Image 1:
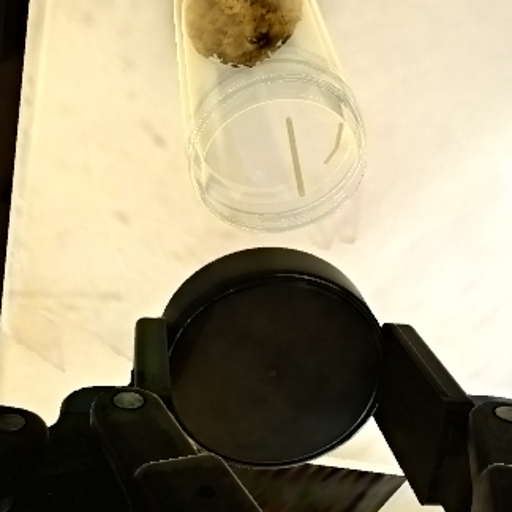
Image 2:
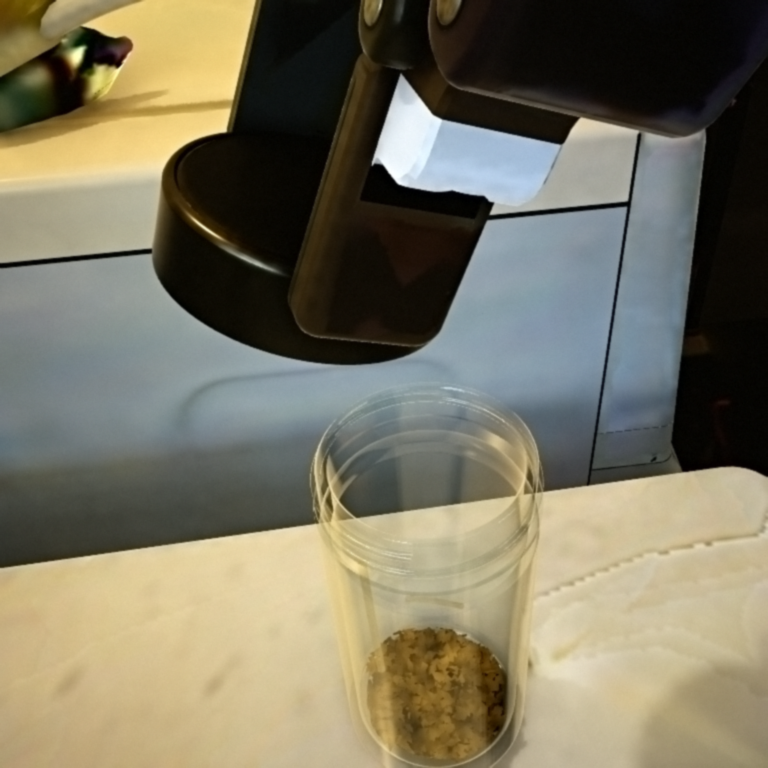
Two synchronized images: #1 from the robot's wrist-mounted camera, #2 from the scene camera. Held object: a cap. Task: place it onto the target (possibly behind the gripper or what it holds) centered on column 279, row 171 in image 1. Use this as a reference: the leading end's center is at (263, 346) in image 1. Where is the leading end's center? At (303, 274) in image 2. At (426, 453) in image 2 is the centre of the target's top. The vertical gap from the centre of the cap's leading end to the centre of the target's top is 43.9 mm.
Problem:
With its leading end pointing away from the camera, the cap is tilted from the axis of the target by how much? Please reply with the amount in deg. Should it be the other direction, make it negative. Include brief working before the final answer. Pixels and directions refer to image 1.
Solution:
If it were straight, the cap would be seen about 48° from end-on
It's seen about 30° from end-on
Its rear end leans 48 - 30 = 18° nearer to the camera, so its leading end points further from the camera
Answer: +18

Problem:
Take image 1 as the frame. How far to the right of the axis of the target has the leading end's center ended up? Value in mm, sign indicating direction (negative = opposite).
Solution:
-10.8

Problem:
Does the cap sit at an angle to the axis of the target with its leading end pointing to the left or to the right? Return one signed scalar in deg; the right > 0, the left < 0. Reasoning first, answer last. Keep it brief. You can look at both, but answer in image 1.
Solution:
Leading end at (263, 346)
10 mm back along its center line: (270, 368)
If it were straight, that would be at (268, 379)
The difference has a component of 3.9 px to the right
At about 4.57 px/mm, that's 3.9 / 4.57 = 0.9 mm
Its rear end leans asin(0.9 / 10) = 5° that way, so its leading end points to the left
Answer: -5

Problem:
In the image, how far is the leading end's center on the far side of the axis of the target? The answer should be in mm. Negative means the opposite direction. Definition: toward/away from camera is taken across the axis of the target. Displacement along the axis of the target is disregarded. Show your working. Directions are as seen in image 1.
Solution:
Image 1: leading end at (263, 346), target at (279, 171)
Image 2: leading end at (303, 274), target at (426, 453)
Let g be the gap along the axis, d the offset away from image 1's camera, and s the offset to the right in image 1
s ≈ -10.8 mm
In image 1 it looks 38.4 mm out along the axis: 0.58 g + 0.81 d + 0.04 s = 38.4
In image 2 it looks 30.4 mm out along the axis: 0.69 g - 0.4 d - 0.6 s = 30.4
Solving: g = 44.1 mm, d = 16.3 mm
Answer: +16.3
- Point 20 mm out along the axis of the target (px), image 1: (289, 219)
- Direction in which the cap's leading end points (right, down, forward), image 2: [-0.26, 0.78, 0.57]
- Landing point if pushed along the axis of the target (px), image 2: (327, 456)
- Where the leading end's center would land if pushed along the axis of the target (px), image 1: (247, 228)

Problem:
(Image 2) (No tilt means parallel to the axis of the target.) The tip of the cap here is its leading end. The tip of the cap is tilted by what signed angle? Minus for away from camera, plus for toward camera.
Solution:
+5°

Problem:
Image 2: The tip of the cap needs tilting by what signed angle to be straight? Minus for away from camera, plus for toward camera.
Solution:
-5°
